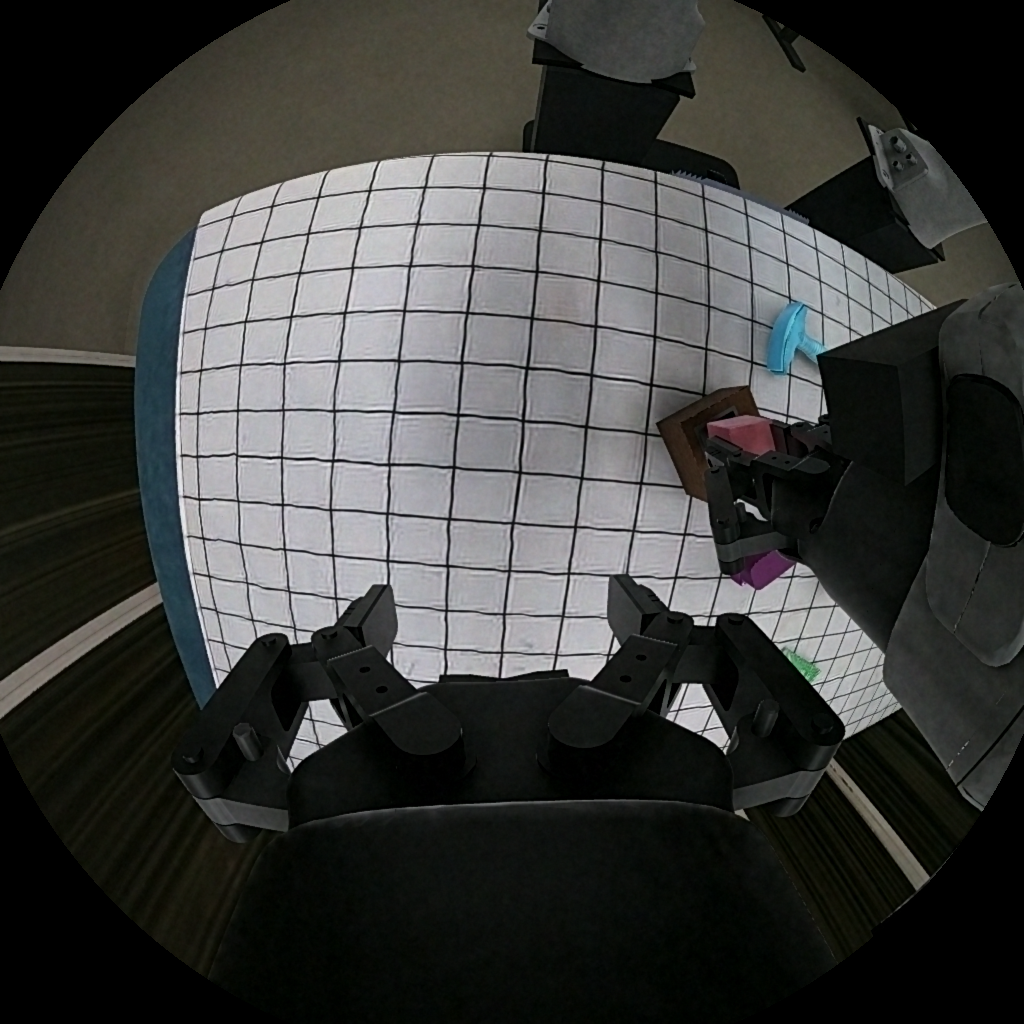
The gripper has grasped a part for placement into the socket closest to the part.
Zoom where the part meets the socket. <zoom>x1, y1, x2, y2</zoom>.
<zoom>670, 380, 780, 490</zoom>
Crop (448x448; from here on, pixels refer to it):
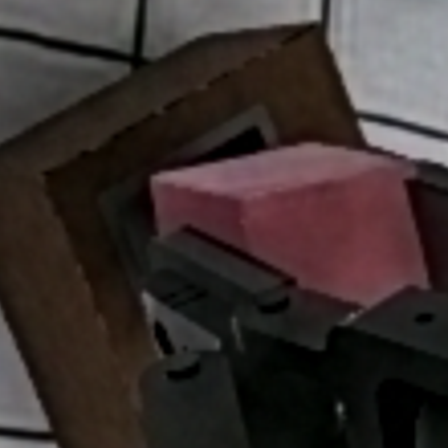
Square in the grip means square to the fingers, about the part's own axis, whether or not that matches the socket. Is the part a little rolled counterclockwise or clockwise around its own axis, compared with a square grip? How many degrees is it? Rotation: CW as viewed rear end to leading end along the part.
Clockwise, 10°
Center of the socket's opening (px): (222, 249)
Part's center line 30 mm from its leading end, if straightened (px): (352, 263)
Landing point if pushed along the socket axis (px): (211, 248)
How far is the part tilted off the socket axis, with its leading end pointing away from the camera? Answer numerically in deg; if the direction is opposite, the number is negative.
+6
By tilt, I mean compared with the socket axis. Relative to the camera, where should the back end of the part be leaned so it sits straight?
Away from the camera
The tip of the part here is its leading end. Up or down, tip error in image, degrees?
Up 5°
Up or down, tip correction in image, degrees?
Down 5°
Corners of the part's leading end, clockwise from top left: (147, 175), (313, 141), (335, 324), (174, 363)
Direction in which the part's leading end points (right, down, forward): [0.06, -0.31, 0.95]
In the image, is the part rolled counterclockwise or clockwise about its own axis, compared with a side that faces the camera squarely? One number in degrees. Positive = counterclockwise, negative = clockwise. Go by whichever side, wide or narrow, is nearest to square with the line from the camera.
+26
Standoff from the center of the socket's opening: 10.7 mm
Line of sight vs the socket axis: 34°
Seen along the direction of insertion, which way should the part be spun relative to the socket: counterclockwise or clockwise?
It should be spun counterclockwise.
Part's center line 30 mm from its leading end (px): (335, 280)
